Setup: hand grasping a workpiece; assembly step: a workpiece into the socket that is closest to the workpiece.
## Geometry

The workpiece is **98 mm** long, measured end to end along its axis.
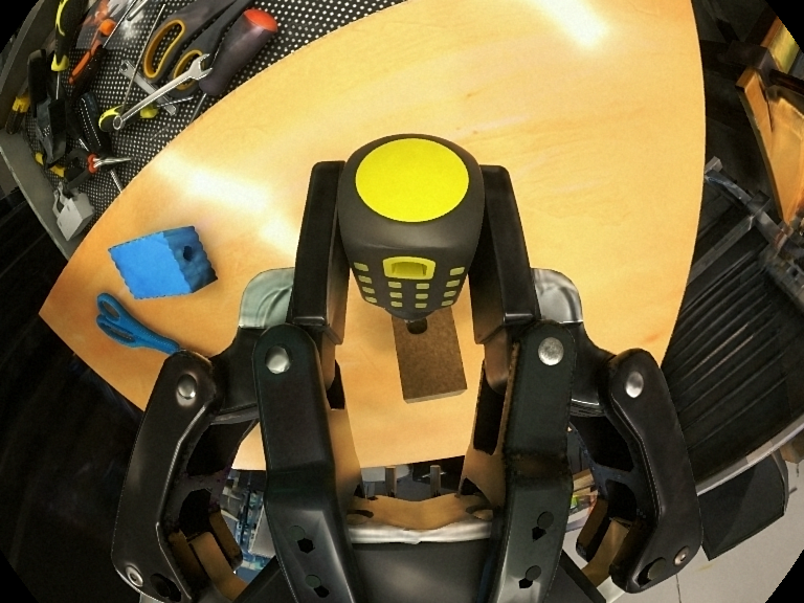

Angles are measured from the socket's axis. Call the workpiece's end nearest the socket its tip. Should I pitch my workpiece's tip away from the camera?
No.
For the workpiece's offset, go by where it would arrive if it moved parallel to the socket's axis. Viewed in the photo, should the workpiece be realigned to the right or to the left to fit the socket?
Right
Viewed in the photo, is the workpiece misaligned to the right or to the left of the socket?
Left
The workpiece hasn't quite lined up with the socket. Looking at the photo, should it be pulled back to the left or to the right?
It should be pulled back to the right.
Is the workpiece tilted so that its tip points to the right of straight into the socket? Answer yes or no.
no
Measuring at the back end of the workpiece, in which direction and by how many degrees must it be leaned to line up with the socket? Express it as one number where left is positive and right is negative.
+3.3°
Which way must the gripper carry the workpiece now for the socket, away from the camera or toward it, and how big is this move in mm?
Away from the camera, 6.1 mm.
